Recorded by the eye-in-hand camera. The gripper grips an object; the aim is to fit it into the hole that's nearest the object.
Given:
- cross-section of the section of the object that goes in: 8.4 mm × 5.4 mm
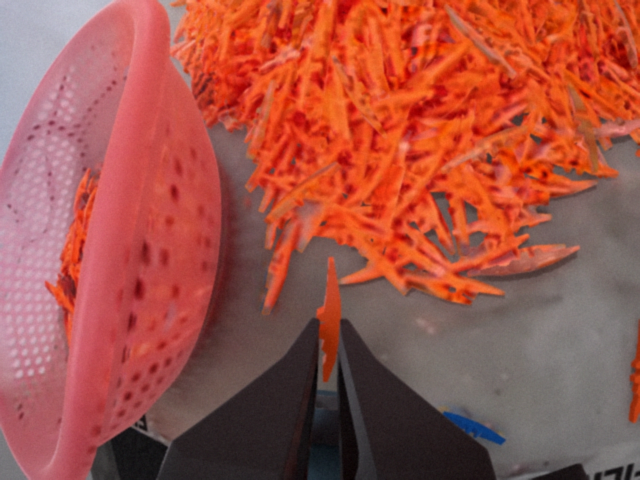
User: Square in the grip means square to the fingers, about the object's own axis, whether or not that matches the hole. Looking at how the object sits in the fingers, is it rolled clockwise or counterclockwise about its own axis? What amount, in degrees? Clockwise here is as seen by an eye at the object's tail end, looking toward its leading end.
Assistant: Counterclockwise, 0.8 degrees
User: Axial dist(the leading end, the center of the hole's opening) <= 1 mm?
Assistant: No
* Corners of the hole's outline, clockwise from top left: [316, 395], [342, 397], [342, 410], [315, 407]
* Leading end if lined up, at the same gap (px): [333, 379]
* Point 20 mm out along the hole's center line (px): [336, 363]
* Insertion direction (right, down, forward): [-0.12, 0.97, 0.22]
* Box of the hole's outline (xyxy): [315, 395, 342, 410]
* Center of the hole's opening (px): [329, 402]
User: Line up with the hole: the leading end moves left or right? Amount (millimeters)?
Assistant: Right, 3.2 mm
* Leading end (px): [325, 378]
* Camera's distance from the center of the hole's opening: 13.7 cm
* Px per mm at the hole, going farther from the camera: 1.6
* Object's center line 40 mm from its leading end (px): [332, 282]
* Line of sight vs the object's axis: 53.3 degrees
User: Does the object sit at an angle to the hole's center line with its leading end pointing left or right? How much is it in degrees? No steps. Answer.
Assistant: Right, 4.2 degrees
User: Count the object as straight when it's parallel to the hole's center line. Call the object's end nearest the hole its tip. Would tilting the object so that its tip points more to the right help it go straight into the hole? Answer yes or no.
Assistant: no
